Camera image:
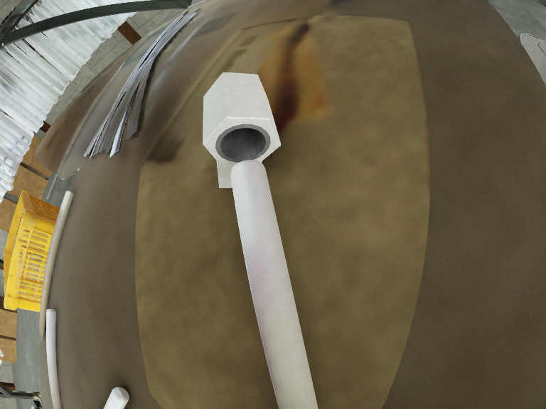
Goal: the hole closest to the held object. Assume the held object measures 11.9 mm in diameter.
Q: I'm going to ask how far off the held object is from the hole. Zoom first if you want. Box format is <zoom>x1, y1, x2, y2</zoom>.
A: <zoom>120, 70, 350, 300</zoom>
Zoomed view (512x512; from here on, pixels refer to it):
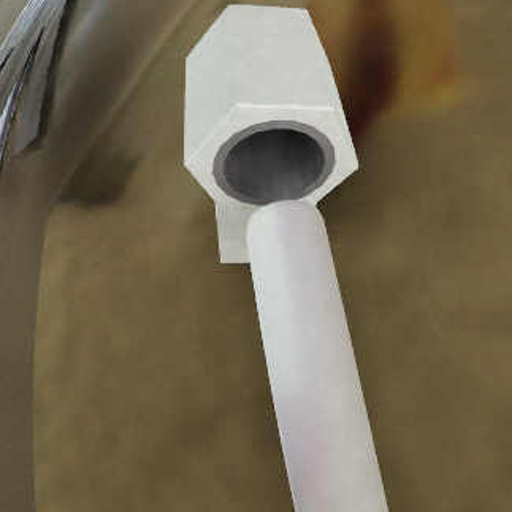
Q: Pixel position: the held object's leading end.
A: (283, 216)
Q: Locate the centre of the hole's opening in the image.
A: (274, 166)
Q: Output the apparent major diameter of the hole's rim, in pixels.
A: 102
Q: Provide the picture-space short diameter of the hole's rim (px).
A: 69
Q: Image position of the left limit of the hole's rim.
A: (223, 174)
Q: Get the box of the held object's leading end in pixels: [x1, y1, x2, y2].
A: [246, 194, 319, 235]
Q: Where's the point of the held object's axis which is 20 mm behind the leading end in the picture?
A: (306, 339)
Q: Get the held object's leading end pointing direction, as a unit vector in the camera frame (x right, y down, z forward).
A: [-0.21, -0.90, 0.37]
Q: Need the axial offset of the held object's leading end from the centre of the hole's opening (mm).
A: 11.1
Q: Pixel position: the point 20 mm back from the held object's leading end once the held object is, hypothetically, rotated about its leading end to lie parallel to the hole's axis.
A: (302, 335)
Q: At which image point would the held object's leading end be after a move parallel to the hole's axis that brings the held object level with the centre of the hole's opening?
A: (275, 163)
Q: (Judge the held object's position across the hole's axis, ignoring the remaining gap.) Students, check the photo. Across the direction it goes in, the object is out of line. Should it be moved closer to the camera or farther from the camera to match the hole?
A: Farther
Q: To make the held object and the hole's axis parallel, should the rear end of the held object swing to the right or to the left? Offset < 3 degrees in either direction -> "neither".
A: neither
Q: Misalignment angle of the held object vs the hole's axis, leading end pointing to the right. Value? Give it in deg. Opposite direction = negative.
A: -1.4
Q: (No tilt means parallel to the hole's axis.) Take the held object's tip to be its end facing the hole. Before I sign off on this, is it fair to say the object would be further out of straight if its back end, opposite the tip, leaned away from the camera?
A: Yes
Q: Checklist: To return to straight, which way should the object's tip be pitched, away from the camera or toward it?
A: The tip should be pitched 5.2° away from the camera.
